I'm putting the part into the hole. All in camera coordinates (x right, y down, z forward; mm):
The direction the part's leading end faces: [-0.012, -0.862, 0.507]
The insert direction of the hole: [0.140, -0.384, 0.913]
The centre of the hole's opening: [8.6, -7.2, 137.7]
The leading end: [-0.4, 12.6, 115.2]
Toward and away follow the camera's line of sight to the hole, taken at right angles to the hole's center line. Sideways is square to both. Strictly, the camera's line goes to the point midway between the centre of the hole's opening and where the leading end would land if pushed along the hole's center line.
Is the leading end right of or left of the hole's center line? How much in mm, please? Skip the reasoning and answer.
3 mm left
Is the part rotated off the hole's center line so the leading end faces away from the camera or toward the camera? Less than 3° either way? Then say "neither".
Toward
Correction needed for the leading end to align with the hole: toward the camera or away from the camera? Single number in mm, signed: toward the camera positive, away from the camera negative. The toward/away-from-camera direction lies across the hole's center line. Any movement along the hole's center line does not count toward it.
10
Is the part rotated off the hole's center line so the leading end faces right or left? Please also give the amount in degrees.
15° left
